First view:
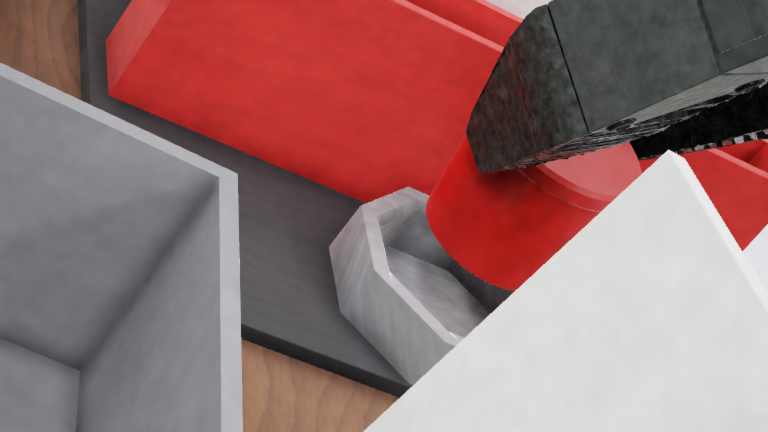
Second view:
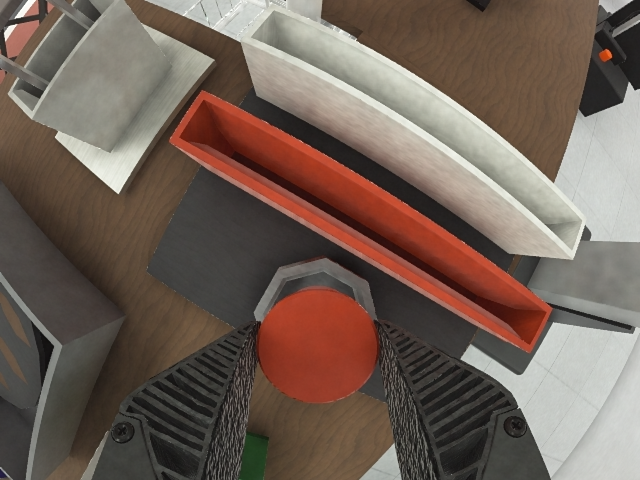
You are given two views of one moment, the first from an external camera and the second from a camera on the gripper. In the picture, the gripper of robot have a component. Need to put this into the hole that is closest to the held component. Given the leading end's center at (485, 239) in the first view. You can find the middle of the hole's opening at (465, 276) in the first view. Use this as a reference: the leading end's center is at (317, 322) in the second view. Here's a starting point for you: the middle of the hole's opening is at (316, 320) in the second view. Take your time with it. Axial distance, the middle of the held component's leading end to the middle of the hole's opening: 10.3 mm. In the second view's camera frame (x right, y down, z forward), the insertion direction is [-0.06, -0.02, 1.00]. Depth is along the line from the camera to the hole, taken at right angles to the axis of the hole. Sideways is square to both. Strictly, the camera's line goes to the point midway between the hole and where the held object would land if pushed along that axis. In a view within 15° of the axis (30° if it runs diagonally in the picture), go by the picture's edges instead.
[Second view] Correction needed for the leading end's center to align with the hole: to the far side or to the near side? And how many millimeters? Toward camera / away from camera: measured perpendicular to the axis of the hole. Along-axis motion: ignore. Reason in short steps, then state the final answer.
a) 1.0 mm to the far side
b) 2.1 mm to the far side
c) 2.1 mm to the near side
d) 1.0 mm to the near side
The second view: leading end at (317, 322), hole at (316, 320)
The first view: leading end at (485, 239), hole at (465, 276)
Let g be the gap along the axis, d the offset away from the second view's camera, and s the offset to the right in the second view
s ≈ 0.2 mm
In the second view it looks 0.9 mm out along the axis: 0.28 g + 0.96 d = 0.9
In the first view it looks 9.4 mm out along the axis: 0.88 g - 0.13 d + 0.46 s = 9.4
Solving: g = 10.3 mm, d = -2.1 mm
Answer: b
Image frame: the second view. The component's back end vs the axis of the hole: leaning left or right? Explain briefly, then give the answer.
Leading end at (317, 322)
30 mm back along its center line: (317, 347)
If it were straight, that would be at (322, 347)
The difference has a component of 4.9 px left
At about 3.03 px/mm, that's 4.9 / 3.03 = 1.6 mm
Its back end leans asin(1.6 / 30) = 3° that way, so its leading end points right
Answer: Left
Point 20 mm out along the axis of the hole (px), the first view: (515, 216)
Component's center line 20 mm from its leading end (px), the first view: (533, 177)
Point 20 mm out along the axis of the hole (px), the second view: (319, 334)
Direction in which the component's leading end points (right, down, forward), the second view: [-0.01, -0.02, 1.00]
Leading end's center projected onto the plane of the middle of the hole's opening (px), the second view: (316, 316)
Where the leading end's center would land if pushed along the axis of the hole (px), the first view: (460, 270)
